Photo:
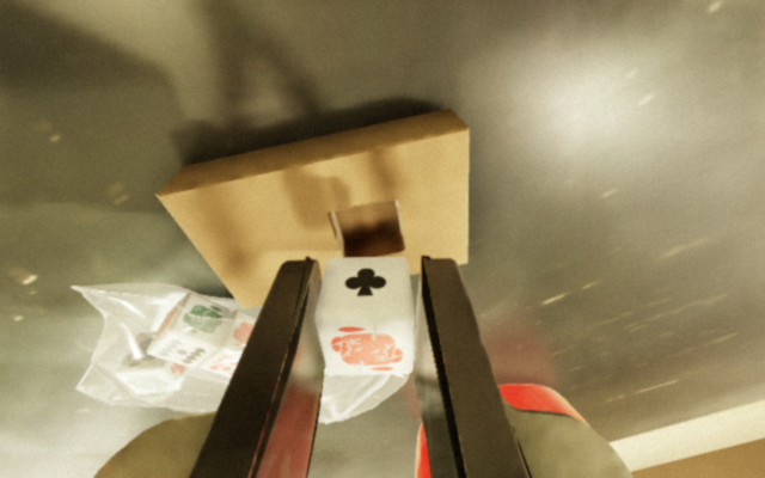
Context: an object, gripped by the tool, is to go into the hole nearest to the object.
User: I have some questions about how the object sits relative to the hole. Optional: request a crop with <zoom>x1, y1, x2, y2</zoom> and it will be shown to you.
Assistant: <zoom>210, 190, 480, 460</zoom>
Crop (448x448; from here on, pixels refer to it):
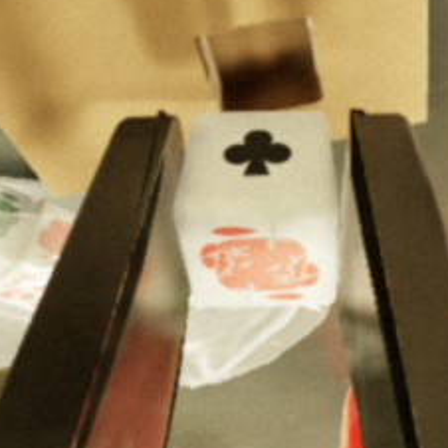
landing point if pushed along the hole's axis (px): (255, 73)
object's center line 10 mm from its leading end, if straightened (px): (271, 223)
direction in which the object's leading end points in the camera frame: [0.00, -0.56, 0.83]
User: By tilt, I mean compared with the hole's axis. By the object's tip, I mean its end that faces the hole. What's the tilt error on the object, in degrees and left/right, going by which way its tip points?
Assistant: 6° right
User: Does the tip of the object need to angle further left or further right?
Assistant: Further left
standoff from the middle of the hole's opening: 17.7 mm
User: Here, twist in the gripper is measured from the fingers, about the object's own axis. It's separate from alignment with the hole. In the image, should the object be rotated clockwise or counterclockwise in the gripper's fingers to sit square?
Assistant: clockwise
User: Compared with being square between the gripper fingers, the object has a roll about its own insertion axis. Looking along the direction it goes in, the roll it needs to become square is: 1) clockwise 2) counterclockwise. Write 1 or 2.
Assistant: 1
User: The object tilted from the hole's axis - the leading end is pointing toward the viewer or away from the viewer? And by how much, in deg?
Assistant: 5° away
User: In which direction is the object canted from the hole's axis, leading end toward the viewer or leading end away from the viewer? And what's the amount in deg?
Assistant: 5° away
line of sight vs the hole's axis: 37°
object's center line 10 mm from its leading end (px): (260, 219)
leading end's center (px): (264, 157)
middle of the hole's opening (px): (262, 70)
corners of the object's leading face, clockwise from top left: (193, 108), (327, 104), (326, 199), (210, 203)
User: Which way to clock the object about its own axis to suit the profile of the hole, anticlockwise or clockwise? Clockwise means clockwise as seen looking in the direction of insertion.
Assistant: anticlockwise
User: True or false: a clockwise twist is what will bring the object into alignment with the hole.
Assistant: False
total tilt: 8°
